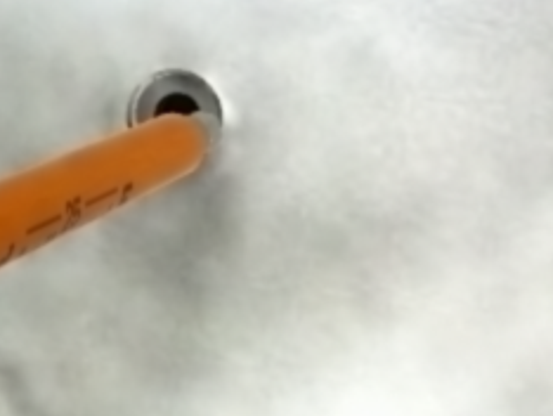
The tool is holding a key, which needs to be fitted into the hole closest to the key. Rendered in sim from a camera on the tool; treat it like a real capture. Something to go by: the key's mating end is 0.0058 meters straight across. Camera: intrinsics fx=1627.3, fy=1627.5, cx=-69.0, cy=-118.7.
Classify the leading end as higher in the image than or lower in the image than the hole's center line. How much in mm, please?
1.5 mm lower
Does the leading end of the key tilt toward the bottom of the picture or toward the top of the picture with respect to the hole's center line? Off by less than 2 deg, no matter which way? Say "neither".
up
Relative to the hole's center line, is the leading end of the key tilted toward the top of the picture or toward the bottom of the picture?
up
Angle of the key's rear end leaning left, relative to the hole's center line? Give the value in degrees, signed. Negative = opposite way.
17
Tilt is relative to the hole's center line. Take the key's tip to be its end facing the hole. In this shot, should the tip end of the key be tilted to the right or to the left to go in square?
It should be tilted to the left.
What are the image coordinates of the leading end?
(207, 129)
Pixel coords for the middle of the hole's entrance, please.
(174, 116)
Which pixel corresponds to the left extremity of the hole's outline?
(130, 116)
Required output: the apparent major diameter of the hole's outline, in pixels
89
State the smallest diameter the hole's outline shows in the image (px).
85
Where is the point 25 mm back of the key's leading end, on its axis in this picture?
(133, 163)
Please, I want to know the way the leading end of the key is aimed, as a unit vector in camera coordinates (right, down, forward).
[0.49, -0.02, 0.87]
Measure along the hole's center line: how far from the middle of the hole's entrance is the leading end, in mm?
Unclear from nearly end-on: about 9 to 32 mm. A side view would settle it.
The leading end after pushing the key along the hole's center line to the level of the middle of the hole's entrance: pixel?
(211, 127)
